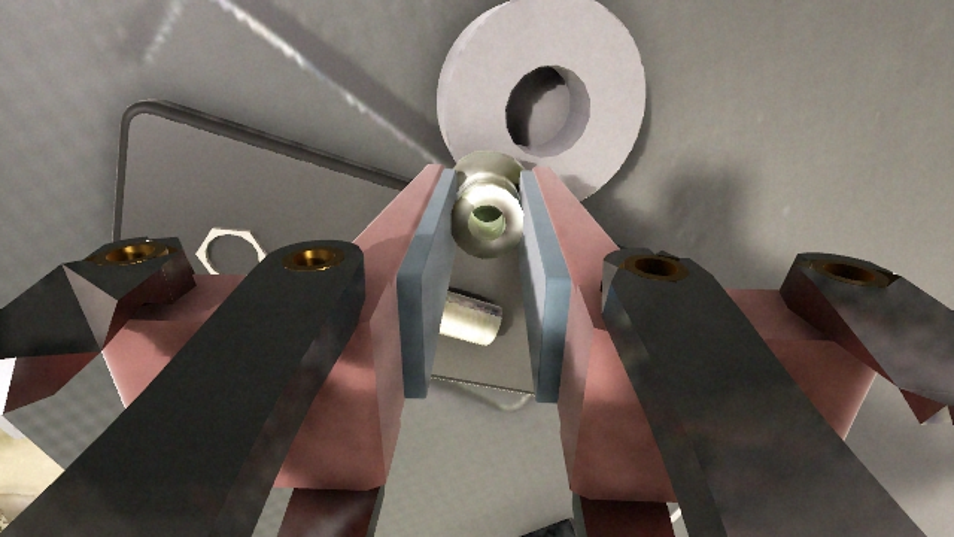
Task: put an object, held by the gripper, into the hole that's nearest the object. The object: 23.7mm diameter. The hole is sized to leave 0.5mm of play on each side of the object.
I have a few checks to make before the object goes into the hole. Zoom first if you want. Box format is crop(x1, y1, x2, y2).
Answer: crop(300, 10, 660, 370)
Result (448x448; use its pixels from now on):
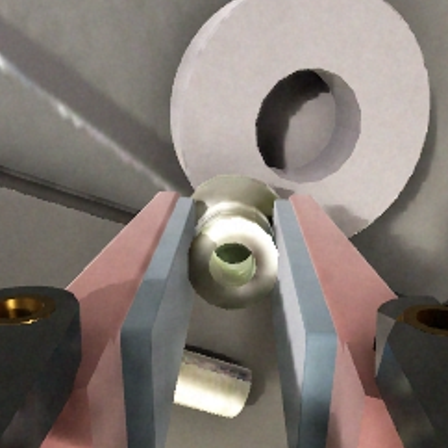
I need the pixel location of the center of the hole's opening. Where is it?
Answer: [308, 128]
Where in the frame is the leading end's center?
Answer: [233, 230]
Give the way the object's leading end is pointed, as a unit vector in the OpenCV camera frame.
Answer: [0.03, -0.36, 0.93]
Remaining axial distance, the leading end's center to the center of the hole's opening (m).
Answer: 0.0138 m
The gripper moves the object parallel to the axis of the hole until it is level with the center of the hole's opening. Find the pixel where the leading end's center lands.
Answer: [222, 213]
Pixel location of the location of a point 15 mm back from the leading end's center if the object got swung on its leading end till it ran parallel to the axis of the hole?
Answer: [248, 254]
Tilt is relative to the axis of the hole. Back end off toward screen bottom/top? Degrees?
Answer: Toward screen top, 5°
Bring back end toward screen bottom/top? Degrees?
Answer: Toward screen bottom, 5°
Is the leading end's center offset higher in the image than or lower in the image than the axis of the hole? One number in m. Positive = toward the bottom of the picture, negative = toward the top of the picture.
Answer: 0.0188
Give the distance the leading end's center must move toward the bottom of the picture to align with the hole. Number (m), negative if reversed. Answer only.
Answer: -0.0188
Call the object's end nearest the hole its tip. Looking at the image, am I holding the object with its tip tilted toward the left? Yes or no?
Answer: No
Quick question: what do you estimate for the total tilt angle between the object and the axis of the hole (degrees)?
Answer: 12°
